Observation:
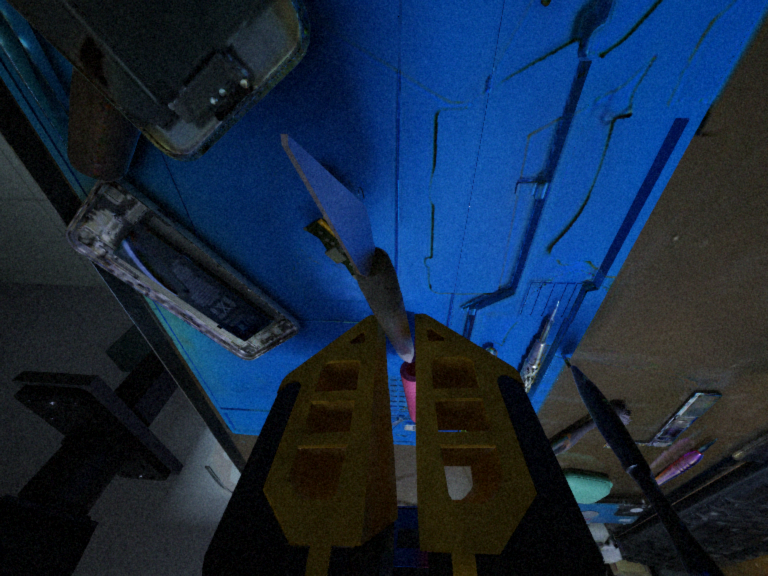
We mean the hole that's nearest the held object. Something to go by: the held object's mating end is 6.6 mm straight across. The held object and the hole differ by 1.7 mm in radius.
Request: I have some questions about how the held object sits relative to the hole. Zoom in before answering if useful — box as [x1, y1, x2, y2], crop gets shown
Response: [380, 300, 480, 400]
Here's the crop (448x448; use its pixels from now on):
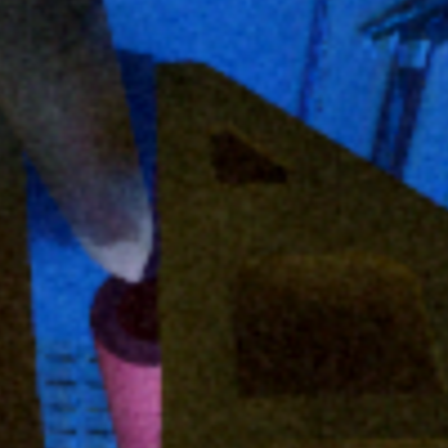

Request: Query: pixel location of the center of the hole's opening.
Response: (155, 310)

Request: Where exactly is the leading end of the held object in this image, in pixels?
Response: (133, 274)

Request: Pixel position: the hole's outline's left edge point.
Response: (116, 316)

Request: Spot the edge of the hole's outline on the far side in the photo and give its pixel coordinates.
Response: (149, 279)

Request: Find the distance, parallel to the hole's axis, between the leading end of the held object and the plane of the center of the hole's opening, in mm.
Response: 1.9 mm

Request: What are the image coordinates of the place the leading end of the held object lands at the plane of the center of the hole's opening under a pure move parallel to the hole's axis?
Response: (134, 283)

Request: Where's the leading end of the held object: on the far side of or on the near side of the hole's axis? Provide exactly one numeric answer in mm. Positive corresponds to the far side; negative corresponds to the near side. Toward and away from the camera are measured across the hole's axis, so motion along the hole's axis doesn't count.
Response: 4.7

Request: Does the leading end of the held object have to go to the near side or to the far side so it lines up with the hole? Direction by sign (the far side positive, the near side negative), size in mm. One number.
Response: -4.7

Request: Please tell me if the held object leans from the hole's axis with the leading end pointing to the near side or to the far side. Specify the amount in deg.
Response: far side, 32°

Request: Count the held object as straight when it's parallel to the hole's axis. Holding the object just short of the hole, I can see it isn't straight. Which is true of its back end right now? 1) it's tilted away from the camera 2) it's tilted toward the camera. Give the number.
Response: 2

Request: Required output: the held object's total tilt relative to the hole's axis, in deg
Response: 32°
